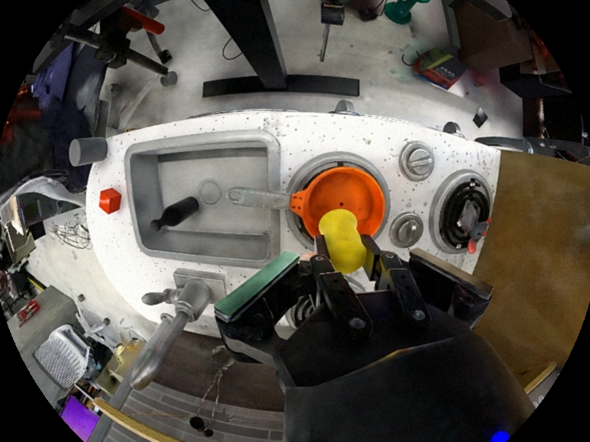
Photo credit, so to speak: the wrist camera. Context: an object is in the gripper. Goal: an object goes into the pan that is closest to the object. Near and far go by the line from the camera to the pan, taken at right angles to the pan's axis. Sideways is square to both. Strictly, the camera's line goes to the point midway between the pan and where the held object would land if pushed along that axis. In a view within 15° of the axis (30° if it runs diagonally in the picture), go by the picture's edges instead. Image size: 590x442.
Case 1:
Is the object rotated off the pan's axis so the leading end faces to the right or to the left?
right

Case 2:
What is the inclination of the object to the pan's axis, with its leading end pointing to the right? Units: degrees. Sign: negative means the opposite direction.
8

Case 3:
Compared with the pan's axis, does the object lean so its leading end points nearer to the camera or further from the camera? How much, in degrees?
15 deg nearer

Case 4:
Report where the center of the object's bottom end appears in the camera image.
[338, 225]

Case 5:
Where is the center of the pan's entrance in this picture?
[344, 210]

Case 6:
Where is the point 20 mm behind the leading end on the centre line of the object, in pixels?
[341, 240]

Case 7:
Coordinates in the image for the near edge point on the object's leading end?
[329, 211]

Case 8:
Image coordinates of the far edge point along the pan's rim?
[361, 241]

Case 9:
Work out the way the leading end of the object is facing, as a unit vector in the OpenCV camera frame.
[0.02, -0.58, 0.81]

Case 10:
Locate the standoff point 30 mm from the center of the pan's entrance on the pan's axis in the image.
[350, 219]

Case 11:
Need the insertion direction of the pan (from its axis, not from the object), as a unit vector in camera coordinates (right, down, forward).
[0.04, -0.32, 0.95]

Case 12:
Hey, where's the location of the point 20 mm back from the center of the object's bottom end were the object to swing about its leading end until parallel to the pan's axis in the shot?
[341, 234]

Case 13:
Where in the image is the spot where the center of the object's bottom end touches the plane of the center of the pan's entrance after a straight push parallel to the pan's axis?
[333, 214]
